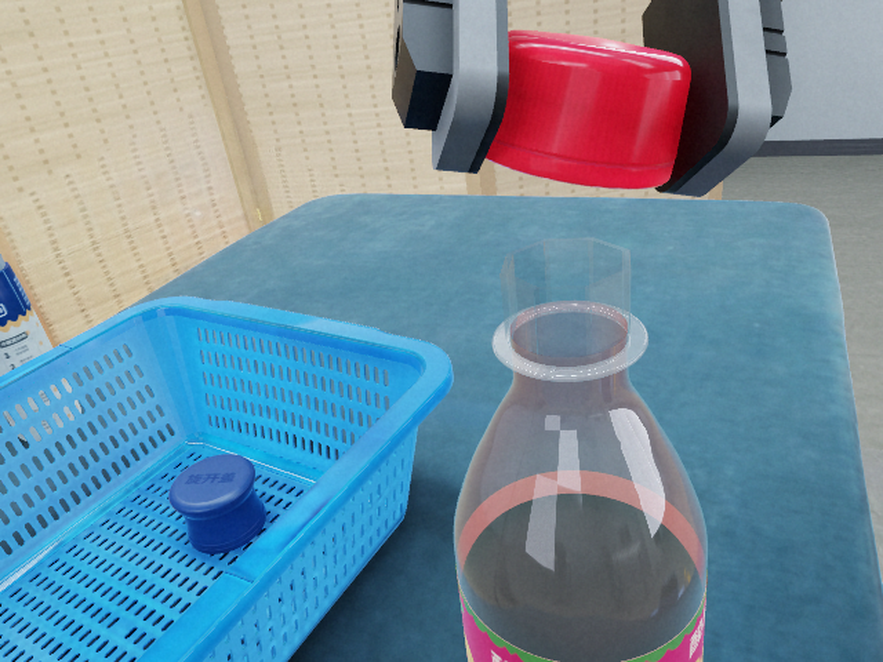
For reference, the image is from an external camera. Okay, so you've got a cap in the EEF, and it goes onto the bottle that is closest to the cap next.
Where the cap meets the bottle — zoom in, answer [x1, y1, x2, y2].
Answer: [380, 30, 880, 530]
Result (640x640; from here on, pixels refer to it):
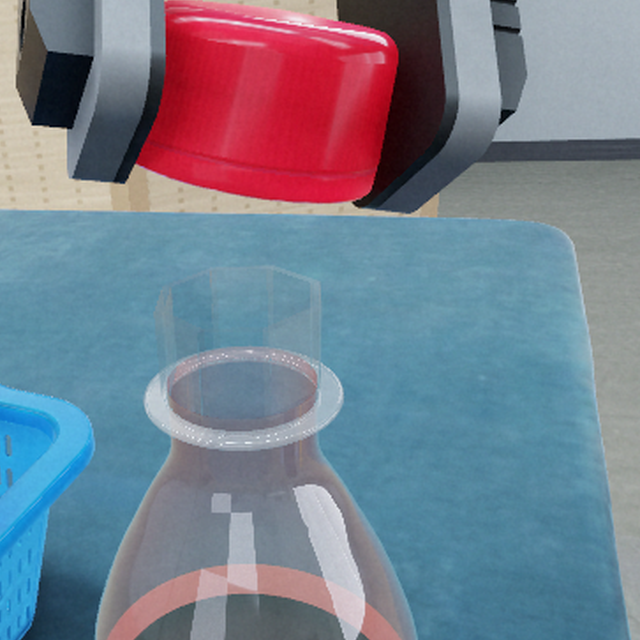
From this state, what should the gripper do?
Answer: Tilt the cap's top 14 degrees left and 4 degrees closer to the camera, pivoting on its bottom. Shift the cap 1 mm left and 13 mm farther from the camera. Then slide it straight on.
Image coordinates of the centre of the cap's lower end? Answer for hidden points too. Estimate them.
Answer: [242, 167]
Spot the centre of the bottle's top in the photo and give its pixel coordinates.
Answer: [238, 296]
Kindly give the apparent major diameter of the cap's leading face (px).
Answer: 254
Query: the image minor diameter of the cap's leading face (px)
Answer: 53
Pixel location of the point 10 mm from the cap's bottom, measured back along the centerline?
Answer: [260, 84]
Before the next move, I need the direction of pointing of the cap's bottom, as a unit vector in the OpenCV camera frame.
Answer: [-0.13, 0.88, 0.46]
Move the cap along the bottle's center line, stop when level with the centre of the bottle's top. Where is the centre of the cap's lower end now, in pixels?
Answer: [247, 334]
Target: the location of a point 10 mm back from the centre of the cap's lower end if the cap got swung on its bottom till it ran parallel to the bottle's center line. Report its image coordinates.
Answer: [239, 85]
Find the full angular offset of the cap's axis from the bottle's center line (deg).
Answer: 15
